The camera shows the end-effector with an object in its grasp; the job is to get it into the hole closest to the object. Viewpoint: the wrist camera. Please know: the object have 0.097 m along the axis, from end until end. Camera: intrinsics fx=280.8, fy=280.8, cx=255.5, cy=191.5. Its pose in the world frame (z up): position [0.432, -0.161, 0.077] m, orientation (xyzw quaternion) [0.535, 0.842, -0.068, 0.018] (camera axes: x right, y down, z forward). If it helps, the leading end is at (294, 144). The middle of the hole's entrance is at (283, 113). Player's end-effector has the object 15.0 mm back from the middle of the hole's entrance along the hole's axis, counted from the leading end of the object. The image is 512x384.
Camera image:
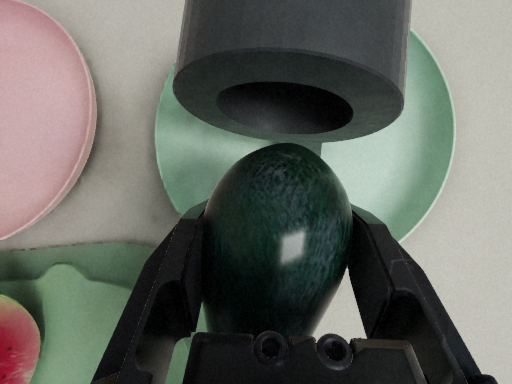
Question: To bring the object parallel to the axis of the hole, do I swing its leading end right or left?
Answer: Left
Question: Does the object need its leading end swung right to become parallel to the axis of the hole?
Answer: No
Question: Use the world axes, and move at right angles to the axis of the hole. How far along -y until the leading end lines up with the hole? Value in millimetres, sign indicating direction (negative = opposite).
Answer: 6.0
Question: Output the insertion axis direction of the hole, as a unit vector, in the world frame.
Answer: [-0.95, -0.32, 0.00]
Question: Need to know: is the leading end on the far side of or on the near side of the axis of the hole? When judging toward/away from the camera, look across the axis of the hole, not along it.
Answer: Near side
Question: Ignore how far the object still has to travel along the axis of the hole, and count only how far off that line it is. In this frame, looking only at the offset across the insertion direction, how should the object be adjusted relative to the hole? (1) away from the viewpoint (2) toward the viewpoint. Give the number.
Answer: 1
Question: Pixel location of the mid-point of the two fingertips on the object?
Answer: (274, 211)
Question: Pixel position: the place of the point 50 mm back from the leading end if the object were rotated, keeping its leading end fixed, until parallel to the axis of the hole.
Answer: (280, 269)
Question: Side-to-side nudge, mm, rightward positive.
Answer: -6.2 mm
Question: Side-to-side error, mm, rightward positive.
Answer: 6.2 mm
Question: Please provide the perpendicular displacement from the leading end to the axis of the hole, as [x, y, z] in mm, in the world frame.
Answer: [2.0, -6.0, -6.3]
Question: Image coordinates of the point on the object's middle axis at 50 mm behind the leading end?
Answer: (267, 267)
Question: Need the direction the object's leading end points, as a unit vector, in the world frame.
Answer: [-0.98, -0.22, -0.01]
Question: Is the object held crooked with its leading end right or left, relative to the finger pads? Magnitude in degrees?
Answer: Right, 11°
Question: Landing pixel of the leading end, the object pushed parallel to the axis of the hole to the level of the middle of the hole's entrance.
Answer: (298, 109)
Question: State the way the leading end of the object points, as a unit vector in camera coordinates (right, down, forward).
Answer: [0.22, -0.97, 0.08]
